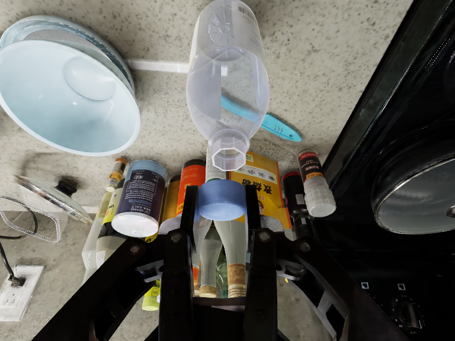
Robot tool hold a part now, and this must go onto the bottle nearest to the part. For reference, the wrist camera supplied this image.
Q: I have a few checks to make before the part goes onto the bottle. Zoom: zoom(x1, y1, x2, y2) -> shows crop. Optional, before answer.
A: zoom(160, 130, 280, 250)
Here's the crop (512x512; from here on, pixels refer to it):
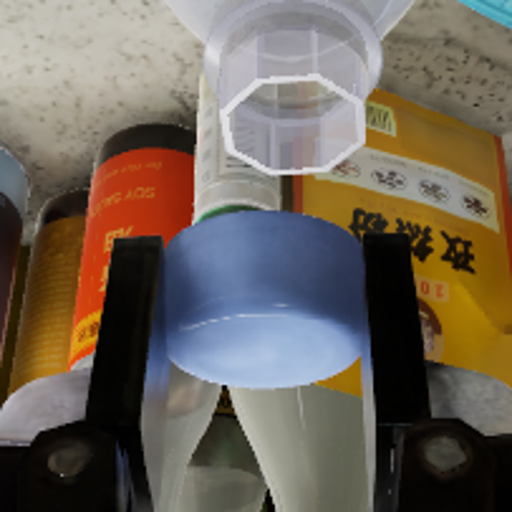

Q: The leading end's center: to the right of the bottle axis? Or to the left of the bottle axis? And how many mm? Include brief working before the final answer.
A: Leading end at [264, 262], bottle at [293, 127]
Gap along the axis ≈ 29.0 mm
Pushed straight on, it lands at [264, 126]
Its miss has a component of 29.2 px to the left
Scale that way ≈ 5.73 px/mm
Offset = 29.2 / 5.73 = 5.1 mm
So: 5.1 mm left

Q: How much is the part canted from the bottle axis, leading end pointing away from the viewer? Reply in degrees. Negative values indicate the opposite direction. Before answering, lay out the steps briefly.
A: If it were straight, the part would be seen about 54° from end-on
It's seen about 61° from end-on
Its rear end leans 61 - 54 = 7° away from the viewer, so its leading end points toward the viewer
So: -7

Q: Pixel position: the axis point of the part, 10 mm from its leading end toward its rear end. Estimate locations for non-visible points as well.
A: [264, 320]

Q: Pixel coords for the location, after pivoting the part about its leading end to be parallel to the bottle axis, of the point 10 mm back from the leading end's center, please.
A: [263, 315]

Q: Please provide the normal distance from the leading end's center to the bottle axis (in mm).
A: 5.1
